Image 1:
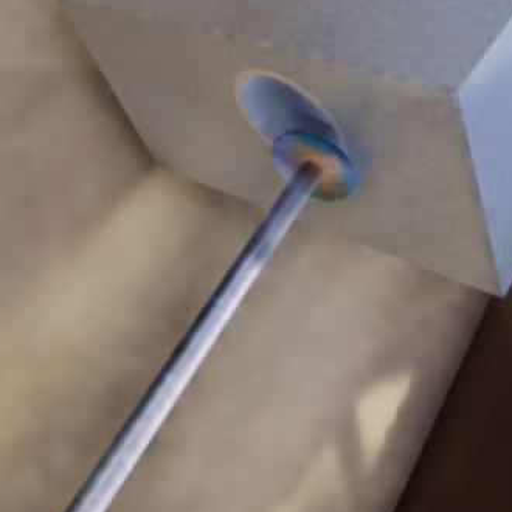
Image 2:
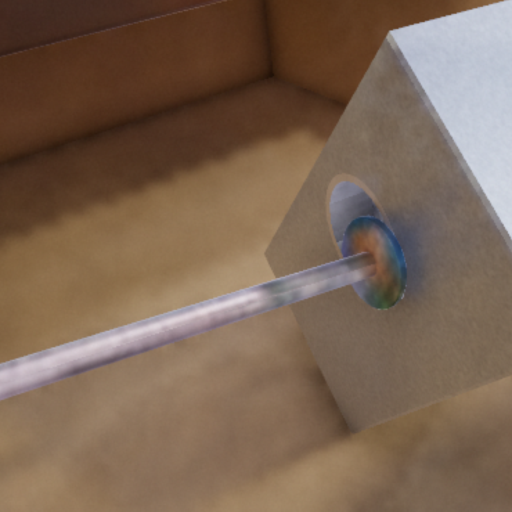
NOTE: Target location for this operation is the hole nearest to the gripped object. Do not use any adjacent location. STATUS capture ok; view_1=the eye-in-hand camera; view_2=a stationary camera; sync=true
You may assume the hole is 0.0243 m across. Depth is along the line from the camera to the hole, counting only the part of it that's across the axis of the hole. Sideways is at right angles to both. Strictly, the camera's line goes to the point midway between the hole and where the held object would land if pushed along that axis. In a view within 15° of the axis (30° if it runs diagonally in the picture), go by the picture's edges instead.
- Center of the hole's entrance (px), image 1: (289, 122)
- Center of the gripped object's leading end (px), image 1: (316, 162)
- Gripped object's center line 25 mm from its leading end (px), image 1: (253, 256)
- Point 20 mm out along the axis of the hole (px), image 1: (228, 193)
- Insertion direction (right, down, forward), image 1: [0.54, -0.69, 0.48]
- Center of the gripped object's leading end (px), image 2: (376, 261)
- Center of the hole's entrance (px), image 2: (360, 236)
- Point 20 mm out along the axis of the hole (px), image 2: (276, 270)
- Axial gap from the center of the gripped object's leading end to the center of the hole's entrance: 2 mm
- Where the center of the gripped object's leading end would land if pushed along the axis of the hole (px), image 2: (386, 257)
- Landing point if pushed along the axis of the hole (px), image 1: (322, 154)
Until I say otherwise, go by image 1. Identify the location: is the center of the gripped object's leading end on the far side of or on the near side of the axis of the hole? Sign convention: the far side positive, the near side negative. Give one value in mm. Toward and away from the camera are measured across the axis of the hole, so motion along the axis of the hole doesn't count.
2
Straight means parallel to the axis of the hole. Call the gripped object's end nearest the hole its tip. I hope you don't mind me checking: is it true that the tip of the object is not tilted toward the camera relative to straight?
Yes
